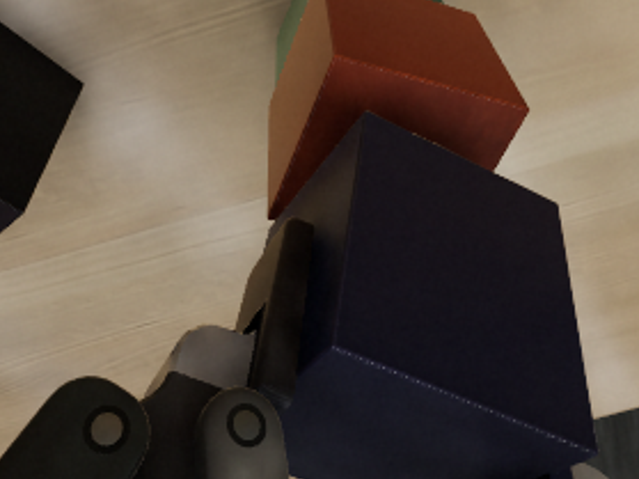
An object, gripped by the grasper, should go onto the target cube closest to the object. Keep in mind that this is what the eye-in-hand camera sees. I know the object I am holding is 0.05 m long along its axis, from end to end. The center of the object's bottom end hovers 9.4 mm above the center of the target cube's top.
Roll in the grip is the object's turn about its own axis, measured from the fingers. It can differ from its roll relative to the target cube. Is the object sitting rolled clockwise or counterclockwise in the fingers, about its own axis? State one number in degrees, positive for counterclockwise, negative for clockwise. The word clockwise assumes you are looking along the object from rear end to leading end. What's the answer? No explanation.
-1.5
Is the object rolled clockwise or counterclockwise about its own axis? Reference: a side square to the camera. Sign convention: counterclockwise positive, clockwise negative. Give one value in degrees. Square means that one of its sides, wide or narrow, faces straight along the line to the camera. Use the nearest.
-28.7
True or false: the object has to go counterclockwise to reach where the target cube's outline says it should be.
True.
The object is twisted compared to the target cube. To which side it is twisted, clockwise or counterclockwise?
Clockwise
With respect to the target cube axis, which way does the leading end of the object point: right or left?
Right
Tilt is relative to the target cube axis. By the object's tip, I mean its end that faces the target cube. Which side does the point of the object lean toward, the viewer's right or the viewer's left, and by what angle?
The viewer's right, 14.3°
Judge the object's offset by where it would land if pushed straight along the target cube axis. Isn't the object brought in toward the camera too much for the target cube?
No
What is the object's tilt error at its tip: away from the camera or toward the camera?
The tip is off by 5.6° toward the camera.
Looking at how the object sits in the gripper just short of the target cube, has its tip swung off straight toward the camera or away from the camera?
Its tip has swung 5.6° toward the camera.
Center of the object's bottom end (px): [404, 215]
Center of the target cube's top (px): [395, 166]
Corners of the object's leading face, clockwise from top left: [365, 108], [559, 202], [435, 299], [268, 227]
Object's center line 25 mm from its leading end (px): [397, 316]
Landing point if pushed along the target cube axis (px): [398, 188]
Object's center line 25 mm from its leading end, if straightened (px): [426, 305]
